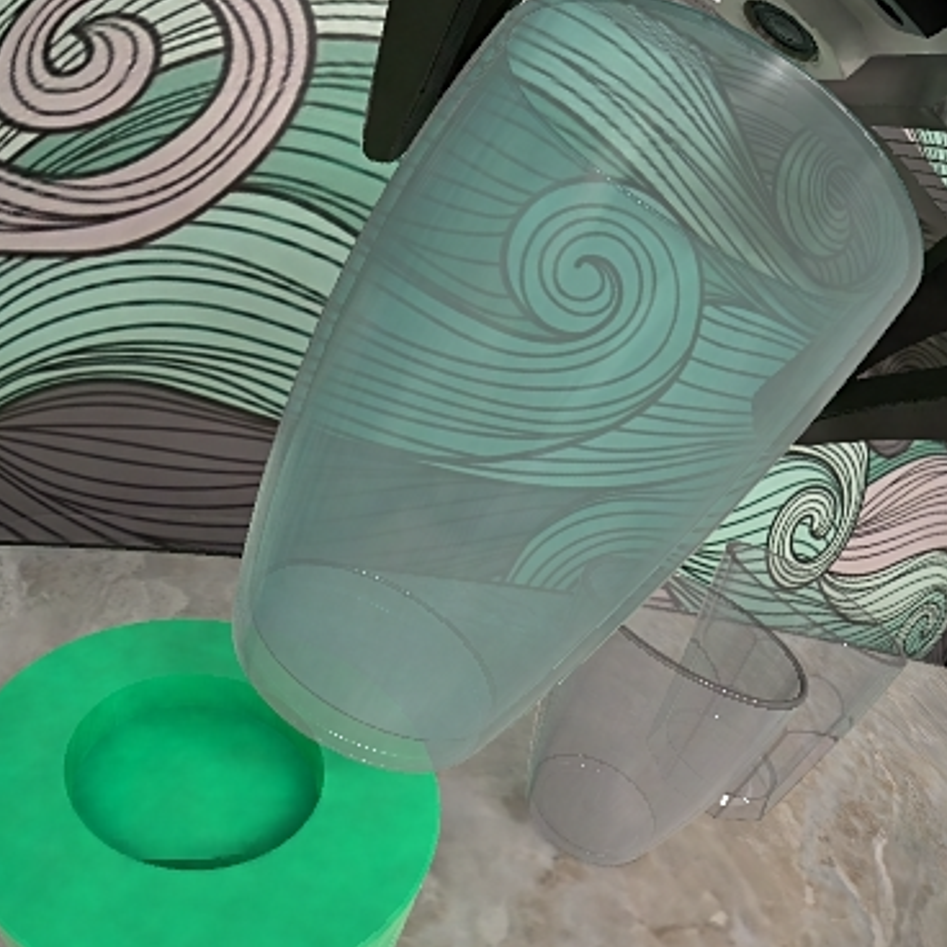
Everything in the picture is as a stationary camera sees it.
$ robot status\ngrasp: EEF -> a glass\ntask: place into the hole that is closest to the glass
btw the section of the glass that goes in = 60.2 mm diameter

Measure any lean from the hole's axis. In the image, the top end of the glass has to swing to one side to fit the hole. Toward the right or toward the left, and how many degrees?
Toward the left, 14°
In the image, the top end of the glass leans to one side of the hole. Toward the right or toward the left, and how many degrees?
Toward the right, 14°
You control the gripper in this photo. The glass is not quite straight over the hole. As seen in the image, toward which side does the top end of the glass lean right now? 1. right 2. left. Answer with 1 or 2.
1
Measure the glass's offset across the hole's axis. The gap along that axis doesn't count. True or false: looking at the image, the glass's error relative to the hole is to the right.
True
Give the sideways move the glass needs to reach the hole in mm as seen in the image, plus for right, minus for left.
-34 mm
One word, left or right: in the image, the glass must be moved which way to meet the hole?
left
